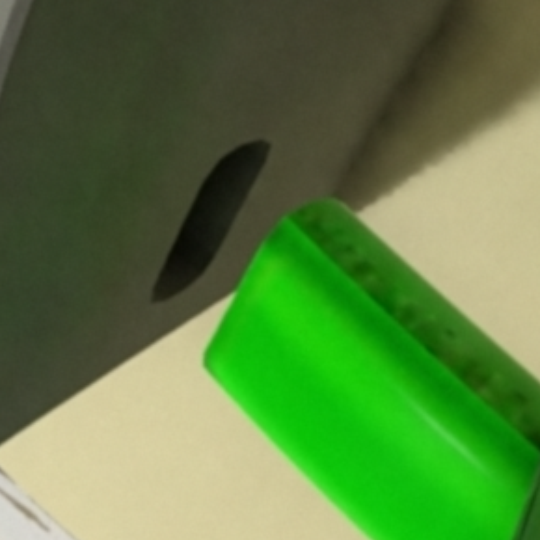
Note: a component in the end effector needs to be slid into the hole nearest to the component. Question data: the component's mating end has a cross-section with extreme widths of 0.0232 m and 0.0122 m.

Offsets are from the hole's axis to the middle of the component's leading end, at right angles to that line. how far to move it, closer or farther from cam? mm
farther, 13.5 mm

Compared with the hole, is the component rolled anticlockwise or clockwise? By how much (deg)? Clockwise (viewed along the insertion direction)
anticlockwise, 0.6 degrees

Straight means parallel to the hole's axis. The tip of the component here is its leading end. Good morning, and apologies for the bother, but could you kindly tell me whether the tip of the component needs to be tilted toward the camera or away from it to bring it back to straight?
Toward

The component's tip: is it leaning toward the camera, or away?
away

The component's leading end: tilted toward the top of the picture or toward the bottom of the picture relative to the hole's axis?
up

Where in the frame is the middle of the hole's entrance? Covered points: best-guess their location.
[209, 223]

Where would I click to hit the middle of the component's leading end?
[269, 286]

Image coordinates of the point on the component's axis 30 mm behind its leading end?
[488, 493]

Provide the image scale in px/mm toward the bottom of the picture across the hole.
7.9

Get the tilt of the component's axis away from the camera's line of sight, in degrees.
69.4 degrees

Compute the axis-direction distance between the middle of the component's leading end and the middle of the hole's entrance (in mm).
14.2 mm

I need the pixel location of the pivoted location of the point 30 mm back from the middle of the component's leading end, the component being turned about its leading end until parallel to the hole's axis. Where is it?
[504, 464]

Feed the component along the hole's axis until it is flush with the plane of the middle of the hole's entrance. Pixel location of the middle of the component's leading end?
[172, 203]
